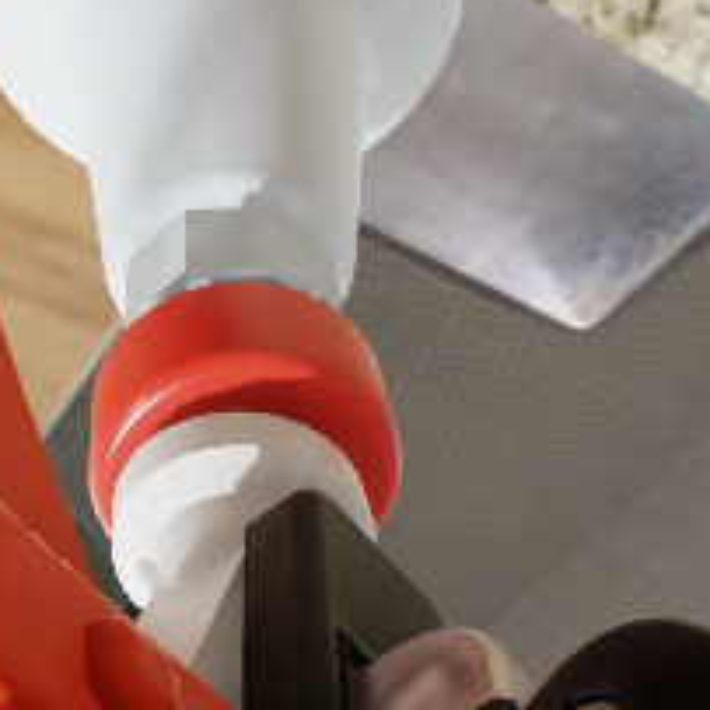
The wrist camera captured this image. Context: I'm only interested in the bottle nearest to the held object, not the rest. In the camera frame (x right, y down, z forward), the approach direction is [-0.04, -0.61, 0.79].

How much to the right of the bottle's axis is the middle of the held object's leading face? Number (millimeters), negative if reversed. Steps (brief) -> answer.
Leading end at (238, 408), bottle at (234, 349)
Gap along the axis ≈ 11.7 mm
Pushed straight on, it lands at (234, 338)
Its miss has a component of 0.8 px to the right
Scale that way ≈ 8.37 px/mm
Offset = 0.8 / 8.37 = 0.1 mm
Answer: +0.1

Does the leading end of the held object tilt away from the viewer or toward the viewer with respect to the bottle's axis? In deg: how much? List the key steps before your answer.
Leading end at (238, 408)
10 mm back along its center line: (244, 461)
If it were straight, that would be at (242, 475)
The difference has a component of 12.2 px toward the viewer
At about 6.14 px/mm, that's 12.2 / 6.14 = 2.0 mm
Its back end leans asin(2.0 / 10) = 12° that way, so its leading end points away from the viewer
Answer: Away, 12 deg
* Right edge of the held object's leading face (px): (383, 397)
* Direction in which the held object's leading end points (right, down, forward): [-0.07, -0.44, 0.90]
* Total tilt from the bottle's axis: 12 deg
